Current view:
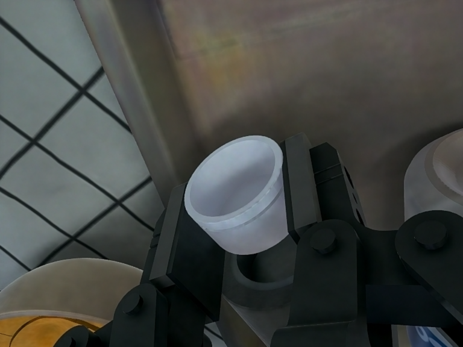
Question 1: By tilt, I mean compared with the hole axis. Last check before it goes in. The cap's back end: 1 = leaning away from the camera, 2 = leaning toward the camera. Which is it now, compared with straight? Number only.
2
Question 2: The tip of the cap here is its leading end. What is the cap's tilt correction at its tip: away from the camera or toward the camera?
The tip needs 7° toward the camera.
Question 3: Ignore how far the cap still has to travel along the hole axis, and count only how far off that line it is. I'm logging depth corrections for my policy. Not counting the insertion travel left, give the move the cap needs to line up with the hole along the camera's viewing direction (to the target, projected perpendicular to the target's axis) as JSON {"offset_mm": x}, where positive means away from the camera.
{"offset_mm": 3}
